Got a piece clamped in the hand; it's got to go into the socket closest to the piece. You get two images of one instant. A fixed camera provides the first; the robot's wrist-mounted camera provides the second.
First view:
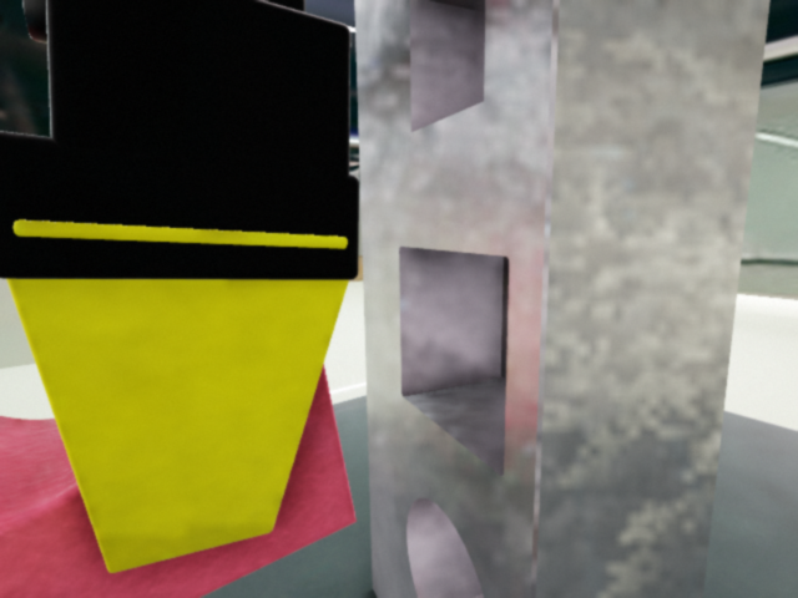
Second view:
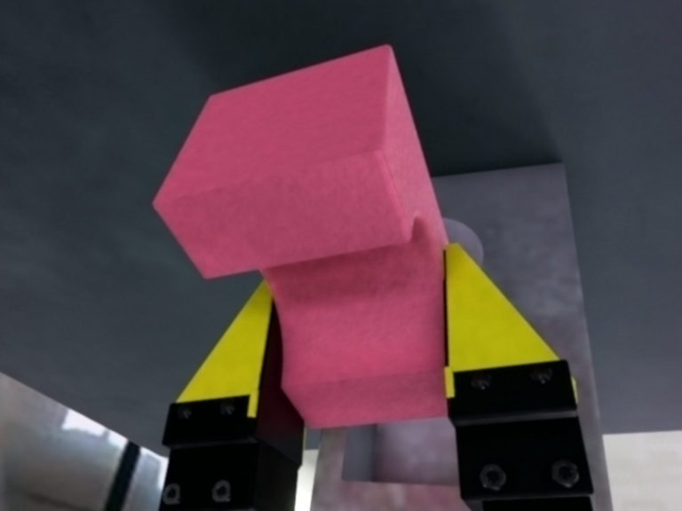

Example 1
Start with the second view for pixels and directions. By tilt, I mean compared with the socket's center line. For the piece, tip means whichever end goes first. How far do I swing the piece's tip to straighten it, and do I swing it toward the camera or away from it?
8°, away from the camera
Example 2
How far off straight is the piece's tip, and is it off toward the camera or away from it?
8°, toward the camera
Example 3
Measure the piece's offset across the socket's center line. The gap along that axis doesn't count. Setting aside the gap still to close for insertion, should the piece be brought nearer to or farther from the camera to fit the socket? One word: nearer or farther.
nearer
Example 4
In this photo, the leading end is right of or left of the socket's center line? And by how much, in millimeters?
Left, 0.4 mm
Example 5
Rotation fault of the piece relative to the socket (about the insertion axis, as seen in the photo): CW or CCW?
CCW
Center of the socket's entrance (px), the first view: x=442, y=342
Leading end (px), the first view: x=298, y=378
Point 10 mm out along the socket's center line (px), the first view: x=402, y=348
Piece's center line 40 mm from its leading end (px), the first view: x=43, y=456
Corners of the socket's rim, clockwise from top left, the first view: x=399, y=246, x=509, y=256, x=503, y=478, x=401, y=395
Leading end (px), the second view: x=390, y=358
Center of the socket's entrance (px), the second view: x=418, y=416
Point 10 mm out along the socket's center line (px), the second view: x=412, y=402
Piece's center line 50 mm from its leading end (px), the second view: x=327, y=223
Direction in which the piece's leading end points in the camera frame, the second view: [0.33, 0.70, 0.63]
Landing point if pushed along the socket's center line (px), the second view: x=413, y=409
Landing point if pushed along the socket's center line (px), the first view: x=446, y=354
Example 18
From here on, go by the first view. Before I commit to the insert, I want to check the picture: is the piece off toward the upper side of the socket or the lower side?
It's off toward the lower side in the picture.
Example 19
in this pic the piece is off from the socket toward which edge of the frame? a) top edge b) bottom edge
b
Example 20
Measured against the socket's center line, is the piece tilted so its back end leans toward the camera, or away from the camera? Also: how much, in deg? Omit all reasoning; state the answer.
Toward, 1°
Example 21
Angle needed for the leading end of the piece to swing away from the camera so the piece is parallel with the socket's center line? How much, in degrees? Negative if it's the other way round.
-1
